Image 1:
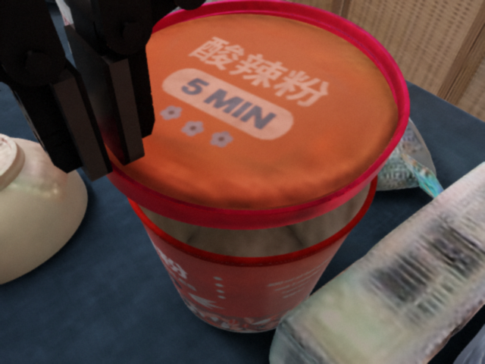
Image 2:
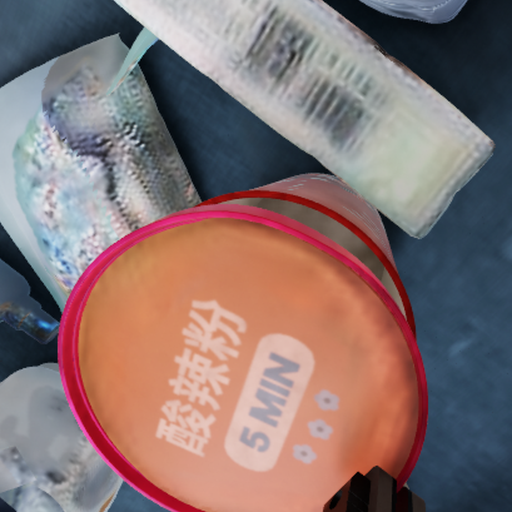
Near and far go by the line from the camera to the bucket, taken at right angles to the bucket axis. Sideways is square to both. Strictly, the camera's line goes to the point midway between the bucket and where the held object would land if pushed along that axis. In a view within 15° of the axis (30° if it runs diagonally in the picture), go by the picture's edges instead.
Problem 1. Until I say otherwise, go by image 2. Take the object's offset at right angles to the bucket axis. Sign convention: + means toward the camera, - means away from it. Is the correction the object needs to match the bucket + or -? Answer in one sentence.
The correction is +.
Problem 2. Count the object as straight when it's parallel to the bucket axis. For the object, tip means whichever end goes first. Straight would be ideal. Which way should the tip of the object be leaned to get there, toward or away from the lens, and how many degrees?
Toward the lens, 1.5°
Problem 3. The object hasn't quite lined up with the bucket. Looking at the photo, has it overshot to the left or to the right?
It has overshot to the left.
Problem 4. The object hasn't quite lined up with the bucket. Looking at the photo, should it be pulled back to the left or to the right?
It should be pulled back to the right.
